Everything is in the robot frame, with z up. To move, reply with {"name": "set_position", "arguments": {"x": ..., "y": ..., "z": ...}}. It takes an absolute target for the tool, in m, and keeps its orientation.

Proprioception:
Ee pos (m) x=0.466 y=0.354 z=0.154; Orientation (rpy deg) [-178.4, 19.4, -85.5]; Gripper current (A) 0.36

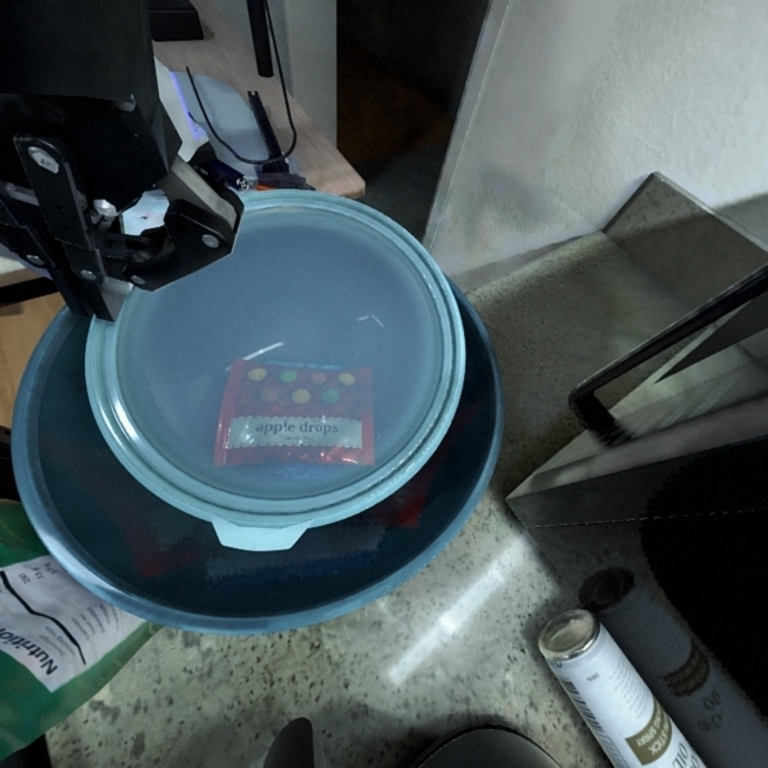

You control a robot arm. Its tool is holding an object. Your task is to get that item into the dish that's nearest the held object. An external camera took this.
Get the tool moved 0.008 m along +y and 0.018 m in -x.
{"name": "set_position", "arguments": {"x": 0.448, "y": 0.362, "z": 0.154}}
